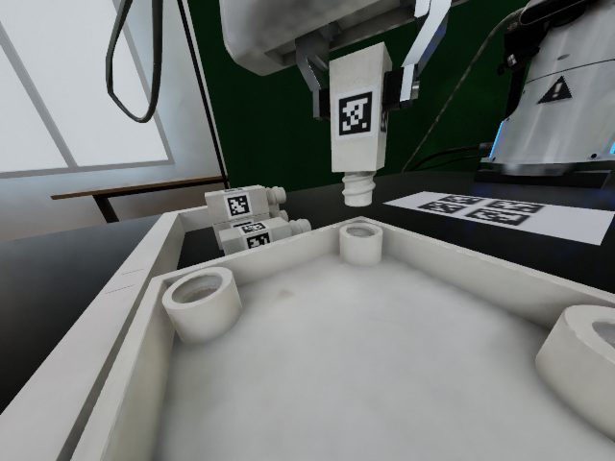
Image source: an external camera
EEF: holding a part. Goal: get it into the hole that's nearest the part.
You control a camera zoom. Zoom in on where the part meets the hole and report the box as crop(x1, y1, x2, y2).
crop(270, 110, 450, 290)
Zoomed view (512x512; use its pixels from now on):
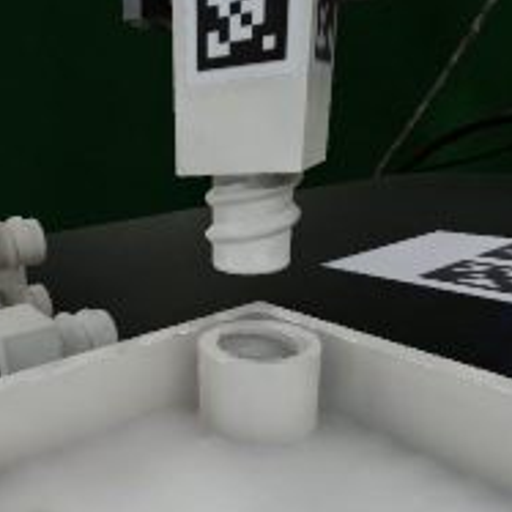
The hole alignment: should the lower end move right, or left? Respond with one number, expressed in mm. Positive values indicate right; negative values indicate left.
3.1
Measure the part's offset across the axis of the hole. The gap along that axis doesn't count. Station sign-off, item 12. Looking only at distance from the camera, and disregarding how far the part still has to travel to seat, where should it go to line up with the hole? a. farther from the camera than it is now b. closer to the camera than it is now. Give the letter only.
b
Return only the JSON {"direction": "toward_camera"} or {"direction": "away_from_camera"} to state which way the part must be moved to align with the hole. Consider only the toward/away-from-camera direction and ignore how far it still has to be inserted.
{"direction": "toward_camera"}
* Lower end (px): [250, 266]
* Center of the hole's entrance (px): [260, 342]
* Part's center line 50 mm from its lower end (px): [256, 61]
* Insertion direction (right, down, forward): [0.09, 0.92, 0.38]
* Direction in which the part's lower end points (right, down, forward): [0.08, 0.92, 0.38]
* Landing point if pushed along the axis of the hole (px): [249, 329]
